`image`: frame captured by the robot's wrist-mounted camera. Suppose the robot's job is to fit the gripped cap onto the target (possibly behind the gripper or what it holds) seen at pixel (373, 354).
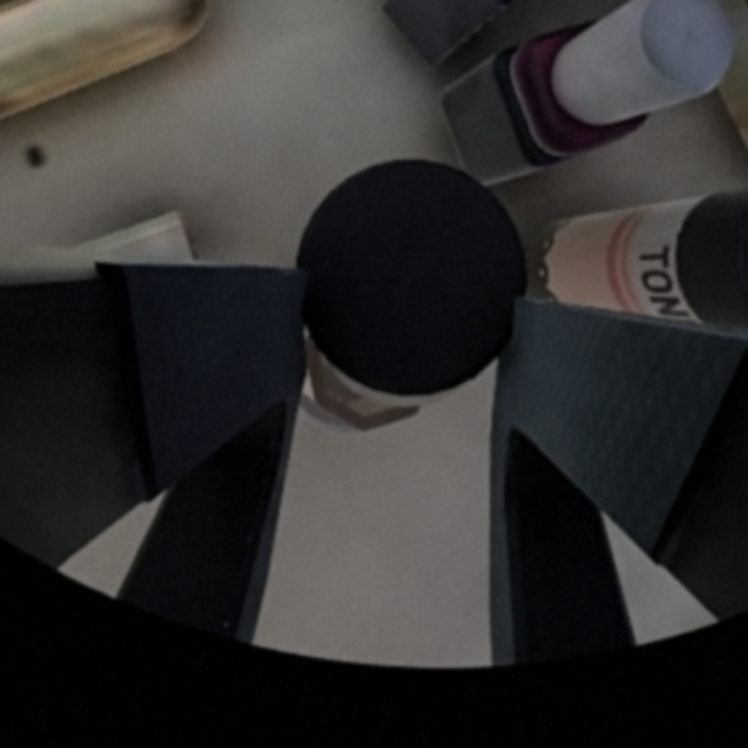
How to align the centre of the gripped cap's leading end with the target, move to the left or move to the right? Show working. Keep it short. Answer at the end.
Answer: Leading end at (406, 299), target at (373, 354)
Gap along the axis ≈ 9.9 mm
Pushed straight on, it lands at (385, 298)
Its miss has a component of 10.7 px to the right
Scale that way ≈ 9.11 px/mm
Offset = 10.7 / 9.11 = 1.2 mm
Answer: Left
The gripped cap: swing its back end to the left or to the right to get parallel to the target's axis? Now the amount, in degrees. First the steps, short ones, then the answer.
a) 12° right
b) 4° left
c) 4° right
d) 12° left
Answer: Leading end at (406, 299)
10 mm back along its center line: (409, 282)
If it were straight, that would be at (432, 301)
The difference has a component of 21.9 px to the left
At about 10.79 px/mm, that's 21.9 / 10.79 = 2.0 mm
Its back end leans asin(2.0 / 10) = 12° that way, so its leading end points to the right
Answer: a
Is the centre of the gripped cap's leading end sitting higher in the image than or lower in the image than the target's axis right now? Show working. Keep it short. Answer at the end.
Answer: Leading end at (406, 299), target at (373, 354)
Gap along the axis ≈ 9.9 mm
Pushed straight on, it lands at (385, 298)
Its miss has a component of 56.4 px toward the top of the picture
Scale that way ≈ 9.79 px/mm
Offset = 56.4 / 9.79 = 5.8 mm
Answer: Higher
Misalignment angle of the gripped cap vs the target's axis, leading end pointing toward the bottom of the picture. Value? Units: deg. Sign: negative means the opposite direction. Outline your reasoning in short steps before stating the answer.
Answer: Leading end at (406, 299)
10 mm back along its center line: (409, 282)
If it were straight, that would be at (432, 301)
The difference has a component of 18.8 px toward the top of the picture
At about 11.61 px/mm, that's 18.8 / 11.61 = 1.6 mm
Its back end leans asin(1.6 / 10) = 9° that way, so its leading end points toward the bottom of the picture
Answer: 9
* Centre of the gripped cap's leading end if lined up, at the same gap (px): (394, 361)
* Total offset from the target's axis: 5.9 mm
